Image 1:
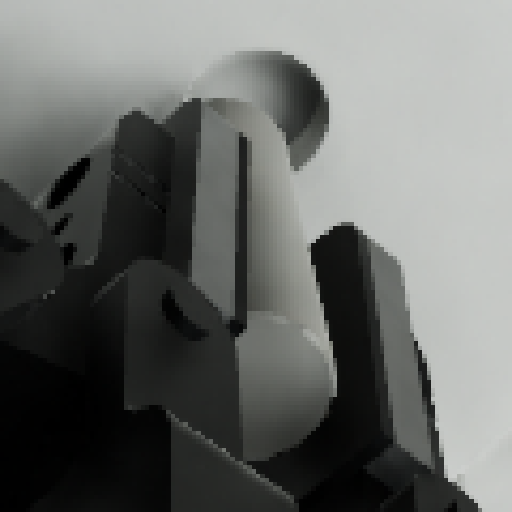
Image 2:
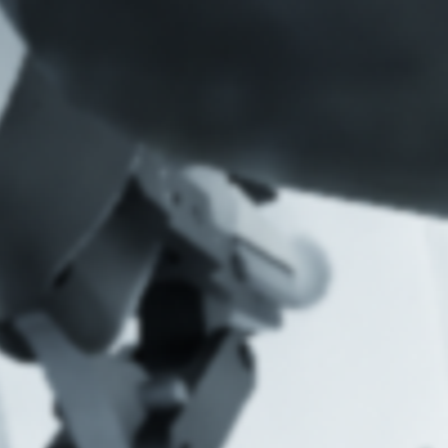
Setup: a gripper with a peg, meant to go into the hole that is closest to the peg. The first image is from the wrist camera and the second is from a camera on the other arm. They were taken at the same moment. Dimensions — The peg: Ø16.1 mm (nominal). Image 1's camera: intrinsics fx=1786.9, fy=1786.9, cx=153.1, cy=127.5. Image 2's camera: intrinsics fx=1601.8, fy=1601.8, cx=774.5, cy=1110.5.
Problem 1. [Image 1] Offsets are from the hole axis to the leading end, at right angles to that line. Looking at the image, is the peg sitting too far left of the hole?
Yes
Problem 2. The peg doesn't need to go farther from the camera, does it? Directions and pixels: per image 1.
No, it doesn't.
